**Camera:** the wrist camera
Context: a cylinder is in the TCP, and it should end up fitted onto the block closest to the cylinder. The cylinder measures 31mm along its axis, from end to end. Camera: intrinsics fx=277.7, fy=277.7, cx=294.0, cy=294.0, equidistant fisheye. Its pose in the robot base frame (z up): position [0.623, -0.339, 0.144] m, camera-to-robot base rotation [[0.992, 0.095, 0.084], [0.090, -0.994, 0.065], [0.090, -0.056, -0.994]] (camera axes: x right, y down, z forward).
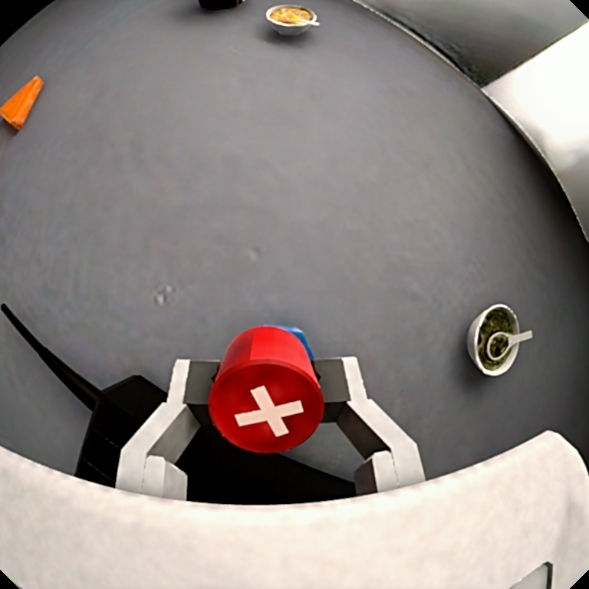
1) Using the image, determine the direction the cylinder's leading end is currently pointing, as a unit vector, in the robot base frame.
[-0.02, 0.22, -0.98]
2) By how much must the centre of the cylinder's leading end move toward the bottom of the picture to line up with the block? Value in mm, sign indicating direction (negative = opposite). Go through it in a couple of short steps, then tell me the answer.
Leading end at [266, 366], block at [279, 364]
Gap along the axis ≈ 11.4 mm
Pushed straight on, it lands at [266, 360]
Its miss has a component of 4.5 px toward the top of the picture
Scale that way ≈ 2.41 px/mm
Offset = 4.5 / 2.41 = 1.9 mm
Answer: 1.9
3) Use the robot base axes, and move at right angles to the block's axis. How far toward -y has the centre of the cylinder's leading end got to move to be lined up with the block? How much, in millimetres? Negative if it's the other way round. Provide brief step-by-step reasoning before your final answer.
Move to the right ≈ 5.1 mm, along [1.00, 0.09, 0.00]
Move toward the bottom of the picture ≈ 1.9 mm, along [0.09, -1.00, 0.00]
y: 5.1 × 0.09 + 1.9 × -1.0 = -1.4 mm
Answer: 1.4
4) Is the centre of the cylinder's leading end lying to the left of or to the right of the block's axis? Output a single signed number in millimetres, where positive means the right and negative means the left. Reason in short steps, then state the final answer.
Leading end at [266, 366], block at [279, 364]
Gap along the axis ≈ 11.4 mm
Pushed straight on, it lands at [266, 360]
Its miss has a component of 12.5 px to the left
Scale that way ≈ 2.47 px/mm
Offset = 12.5 / 2.47 = 5.1 mm
Answer: -5.1
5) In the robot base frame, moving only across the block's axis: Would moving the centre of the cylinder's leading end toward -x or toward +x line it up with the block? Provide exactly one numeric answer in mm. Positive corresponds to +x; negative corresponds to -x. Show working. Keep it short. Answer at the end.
Move to the right ≈ 5.1 mm, along [1.00, 0.09, 0.00]
Move toward the bottom of the picture ≈ 1.9 mm, along [0.09, -1.00, 0.00]
x: 5.1 × 1.0 + 1.9 × 0.09 = 5.3 mm
Answer: 5.3
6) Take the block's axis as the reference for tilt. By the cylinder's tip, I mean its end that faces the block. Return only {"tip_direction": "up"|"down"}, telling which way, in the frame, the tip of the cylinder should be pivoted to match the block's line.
{"tip_direction": "down"}
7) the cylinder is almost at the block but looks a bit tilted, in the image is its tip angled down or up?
its tip is angled up.
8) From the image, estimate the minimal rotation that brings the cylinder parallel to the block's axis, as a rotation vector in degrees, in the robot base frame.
[-13, -1, 0]
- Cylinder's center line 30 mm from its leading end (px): [266, 411]
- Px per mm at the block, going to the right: 2.5
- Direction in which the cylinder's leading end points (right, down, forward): [-0.09, -0.16, 0.98]
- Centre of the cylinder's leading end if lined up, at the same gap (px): [280, 370]
